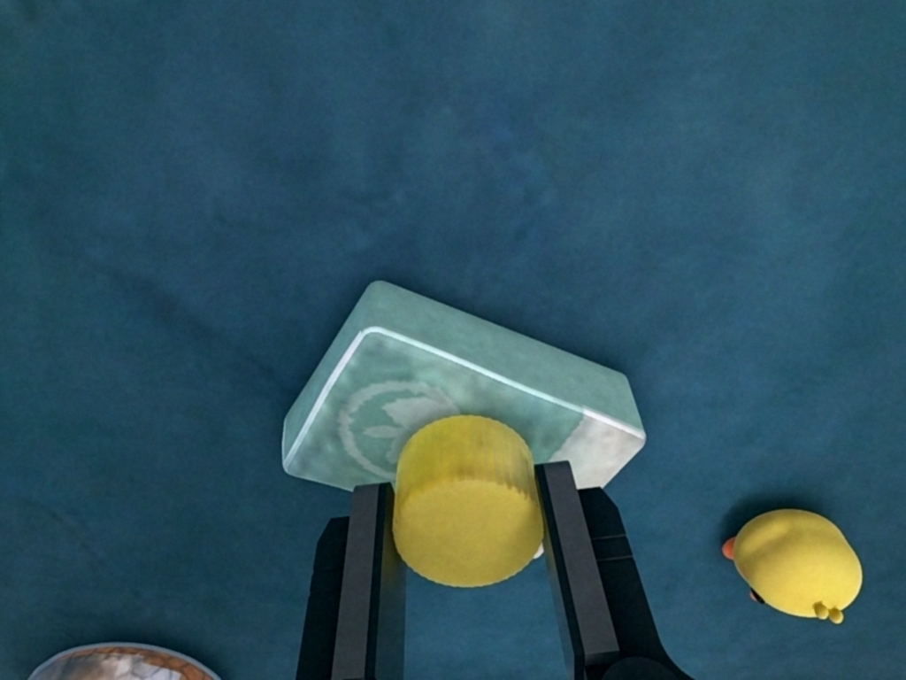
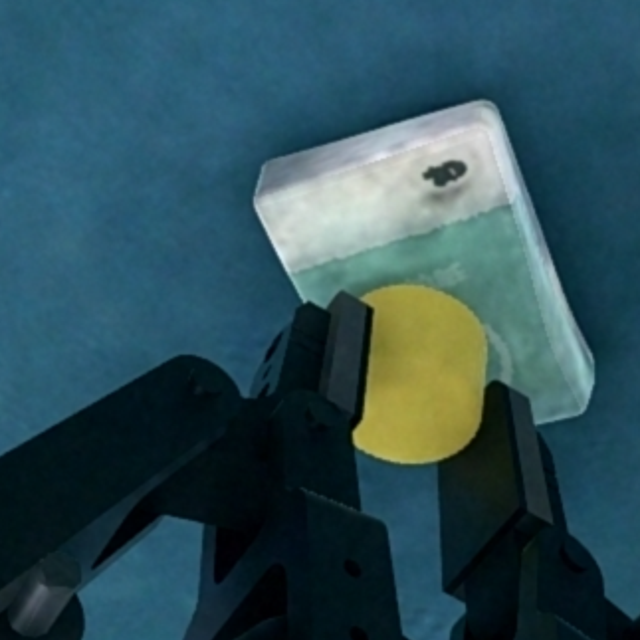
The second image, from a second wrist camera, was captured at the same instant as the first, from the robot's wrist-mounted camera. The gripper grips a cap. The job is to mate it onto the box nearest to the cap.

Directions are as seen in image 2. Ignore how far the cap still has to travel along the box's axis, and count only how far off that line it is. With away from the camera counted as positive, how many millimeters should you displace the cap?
-3.4 mm

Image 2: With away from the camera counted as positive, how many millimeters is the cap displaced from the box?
3.4 mm

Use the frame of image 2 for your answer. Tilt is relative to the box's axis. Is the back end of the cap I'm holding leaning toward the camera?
No.

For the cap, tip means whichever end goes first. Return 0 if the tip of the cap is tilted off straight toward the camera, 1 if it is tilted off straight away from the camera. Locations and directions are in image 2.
0

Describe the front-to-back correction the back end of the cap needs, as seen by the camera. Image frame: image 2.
Leaning toward the camera

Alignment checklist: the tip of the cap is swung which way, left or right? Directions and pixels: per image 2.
right

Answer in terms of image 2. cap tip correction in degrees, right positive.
-2

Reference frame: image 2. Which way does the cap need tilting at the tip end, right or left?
Left

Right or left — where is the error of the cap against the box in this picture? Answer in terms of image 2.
Left
